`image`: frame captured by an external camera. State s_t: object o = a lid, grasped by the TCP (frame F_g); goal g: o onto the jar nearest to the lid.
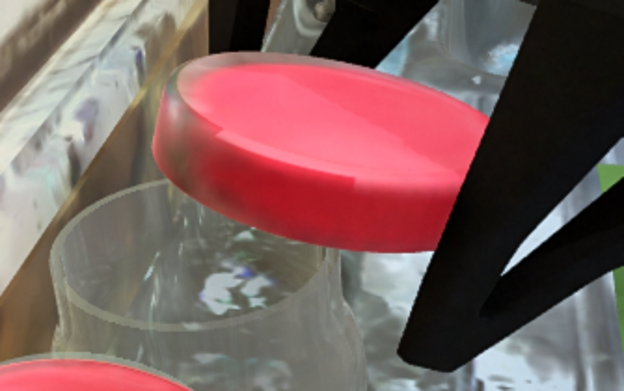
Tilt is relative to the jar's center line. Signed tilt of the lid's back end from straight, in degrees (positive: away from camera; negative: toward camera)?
+5.1°
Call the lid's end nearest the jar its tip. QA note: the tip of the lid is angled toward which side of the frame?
Left
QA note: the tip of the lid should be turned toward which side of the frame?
Right
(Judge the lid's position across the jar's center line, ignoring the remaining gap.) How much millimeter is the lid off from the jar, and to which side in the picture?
27.1 mm to the right
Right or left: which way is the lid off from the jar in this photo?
It's off to the right.
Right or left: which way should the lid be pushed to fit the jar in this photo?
It should be pushed to the left.
